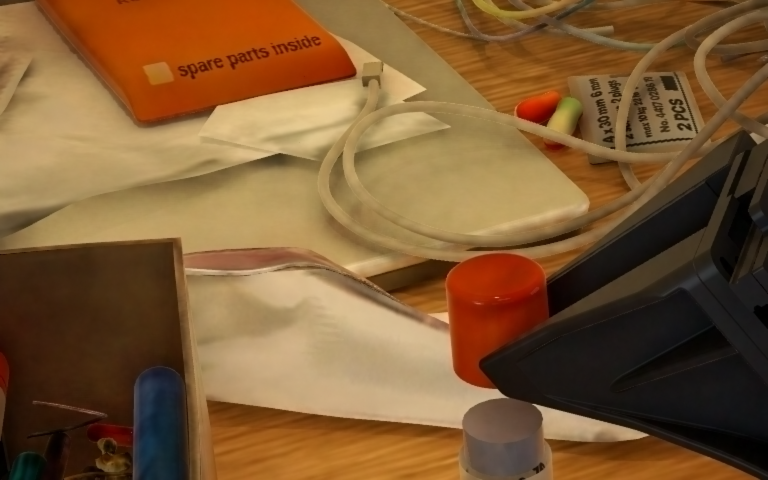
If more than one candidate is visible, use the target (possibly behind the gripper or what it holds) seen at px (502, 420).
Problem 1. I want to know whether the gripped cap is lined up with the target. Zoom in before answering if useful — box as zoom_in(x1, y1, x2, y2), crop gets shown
zoom_in(370, 230, 620, 480)
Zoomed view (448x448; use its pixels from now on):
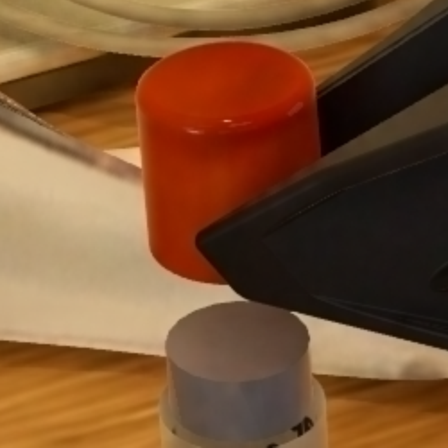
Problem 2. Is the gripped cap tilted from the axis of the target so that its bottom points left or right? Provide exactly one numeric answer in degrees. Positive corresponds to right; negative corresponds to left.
1.0
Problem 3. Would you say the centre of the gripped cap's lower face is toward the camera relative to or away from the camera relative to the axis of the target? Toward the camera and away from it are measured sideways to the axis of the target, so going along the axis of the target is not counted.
away
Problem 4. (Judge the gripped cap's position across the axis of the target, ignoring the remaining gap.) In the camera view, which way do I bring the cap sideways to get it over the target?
To the left
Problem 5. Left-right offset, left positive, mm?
-1 mm
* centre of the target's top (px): (237, 340)
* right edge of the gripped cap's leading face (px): (327, 232)
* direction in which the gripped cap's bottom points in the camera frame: [0.09, 0.88, 0.47]
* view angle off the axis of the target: 56.1°
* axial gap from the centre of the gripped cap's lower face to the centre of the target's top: 16 mm
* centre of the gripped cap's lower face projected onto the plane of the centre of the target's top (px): (243, 327)
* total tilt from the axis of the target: 1.8°
